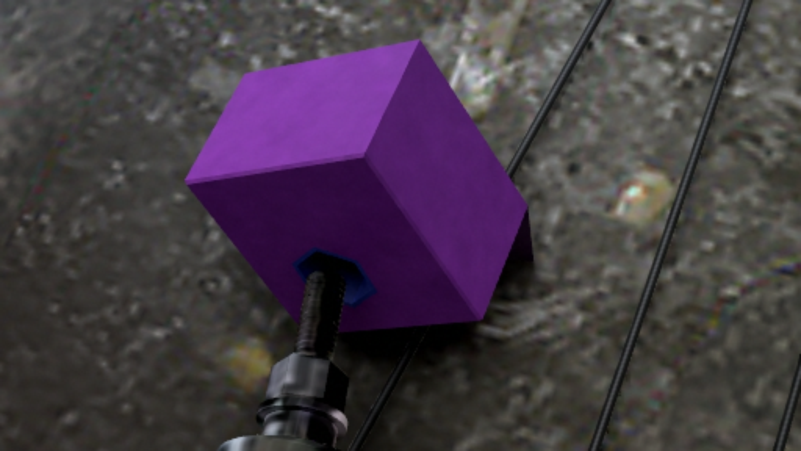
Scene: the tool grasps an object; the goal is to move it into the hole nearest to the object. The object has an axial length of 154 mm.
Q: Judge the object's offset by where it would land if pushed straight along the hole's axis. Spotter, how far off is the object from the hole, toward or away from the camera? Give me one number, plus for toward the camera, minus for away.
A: +2.2 mm
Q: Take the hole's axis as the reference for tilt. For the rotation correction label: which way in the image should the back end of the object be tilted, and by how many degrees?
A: Left, 14°
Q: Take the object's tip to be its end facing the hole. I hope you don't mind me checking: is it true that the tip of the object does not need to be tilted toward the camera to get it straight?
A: Yes
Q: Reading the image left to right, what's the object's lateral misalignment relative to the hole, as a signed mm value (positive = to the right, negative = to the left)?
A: -1.2 mm
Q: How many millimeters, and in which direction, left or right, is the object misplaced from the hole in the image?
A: 1.2 mm, left
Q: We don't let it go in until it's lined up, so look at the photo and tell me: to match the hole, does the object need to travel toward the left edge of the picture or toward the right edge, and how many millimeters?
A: Toward the right edge, 1.2 mm
